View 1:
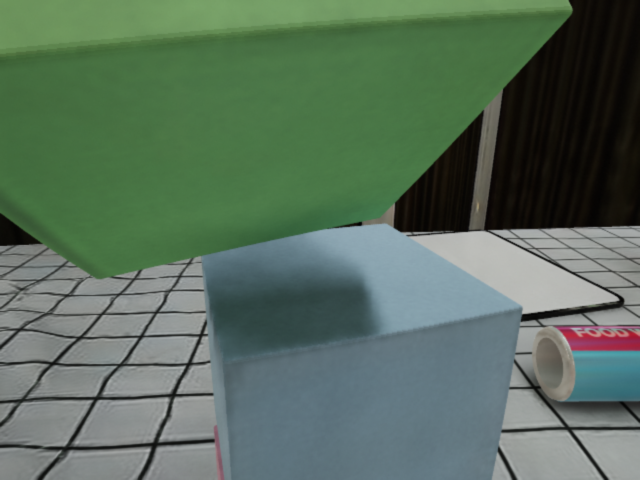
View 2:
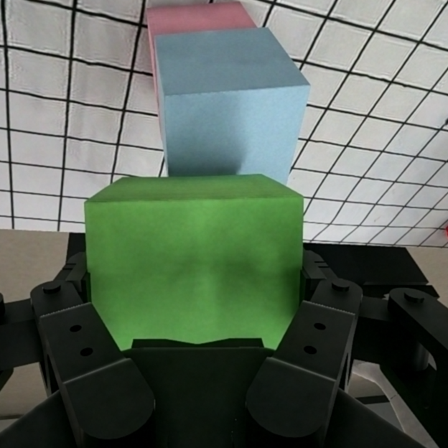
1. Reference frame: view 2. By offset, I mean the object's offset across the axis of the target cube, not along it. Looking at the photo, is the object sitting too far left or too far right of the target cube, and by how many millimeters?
Too far left, 32.1 mm
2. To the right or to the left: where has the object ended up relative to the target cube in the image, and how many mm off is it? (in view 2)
To the left, 32.1 mm
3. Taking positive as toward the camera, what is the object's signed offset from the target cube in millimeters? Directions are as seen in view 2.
-26.6 mm
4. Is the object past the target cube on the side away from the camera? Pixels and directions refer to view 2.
Yes
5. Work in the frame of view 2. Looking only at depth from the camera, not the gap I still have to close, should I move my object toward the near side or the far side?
Toward the near side.
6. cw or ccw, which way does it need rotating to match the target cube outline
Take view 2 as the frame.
ccw
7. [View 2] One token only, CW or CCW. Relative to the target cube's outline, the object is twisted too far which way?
CW
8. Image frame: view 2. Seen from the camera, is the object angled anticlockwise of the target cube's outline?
No
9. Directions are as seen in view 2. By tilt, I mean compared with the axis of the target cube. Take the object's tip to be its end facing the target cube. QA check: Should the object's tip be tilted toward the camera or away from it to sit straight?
The tip should be tilted 37° toward the camera.
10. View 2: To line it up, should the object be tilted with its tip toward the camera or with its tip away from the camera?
Tilt it 37° with its tip toward the camera.
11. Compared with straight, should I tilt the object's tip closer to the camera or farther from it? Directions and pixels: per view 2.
Closer to the camera.
